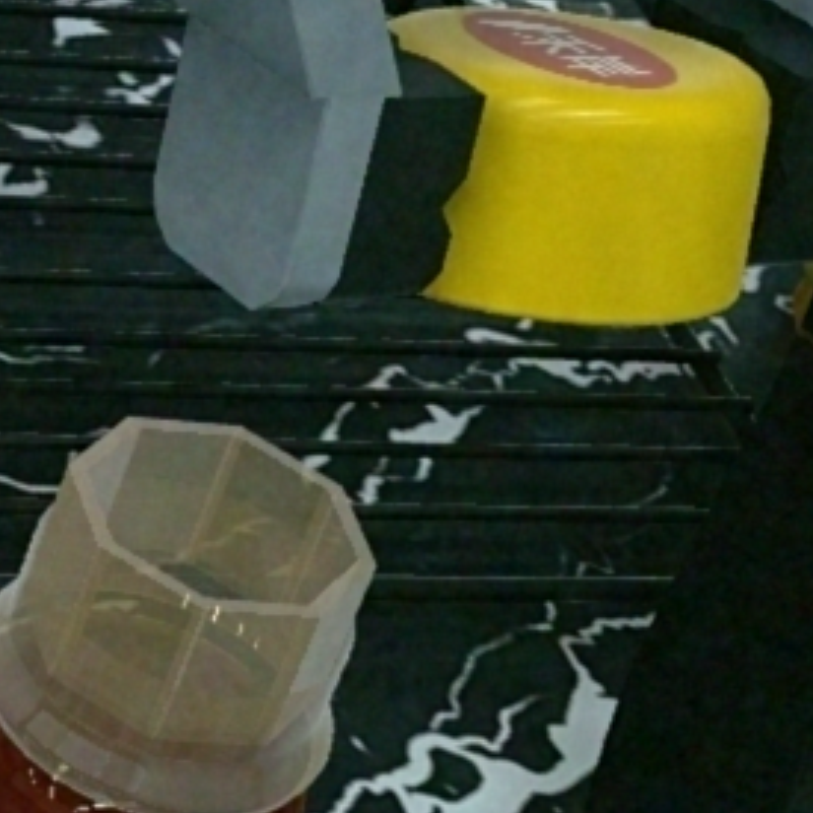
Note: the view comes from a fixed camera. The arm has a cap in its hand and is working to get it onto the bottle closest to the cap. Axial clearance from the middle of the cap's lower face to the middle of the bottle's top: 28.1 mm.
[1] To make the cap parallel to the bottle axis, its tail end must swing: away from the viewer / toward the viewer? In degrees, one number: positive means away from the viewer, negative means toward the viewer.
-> -15
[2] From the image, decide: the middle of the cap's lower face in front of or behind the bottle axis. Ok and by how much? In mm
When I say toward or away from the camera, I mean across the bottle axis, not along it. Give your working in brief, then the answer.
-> Leading end at (534, 264), bottle at (222, 515)
Gap along the axis ≈ 28.1 mm
Pushed straight on, it lands at (413, 543)
Its miss has a component of 46.1 px away from the viewer
Scale that way ≈ 7.07 px/mm
Offset = 46.1 / 7.07 = 6.5 mm
Final answer: behind, 6.5 mm
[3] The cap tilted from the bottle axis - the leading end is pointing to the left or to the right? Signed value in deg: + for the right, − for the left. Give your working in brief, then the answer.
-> Leading end at (534, 264)
10 mm back along its center line: (554, 138)
If it were straight, that would be at (581, 158)
The difference has a component of 32.1 px to the left
At about 13.37 px/mm, that's 32.1 / 13.37 = 2.4 mm
Its tail end leans asin(2.4 / 10) = 14° that way, so its leading end points to the right
Final answer: 14
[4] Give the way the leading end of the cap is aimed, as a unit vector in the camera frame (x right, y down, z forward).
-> [-0.09, 0.94, 0.34]
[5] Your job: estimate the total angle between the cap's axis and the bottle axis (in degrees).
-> 20°
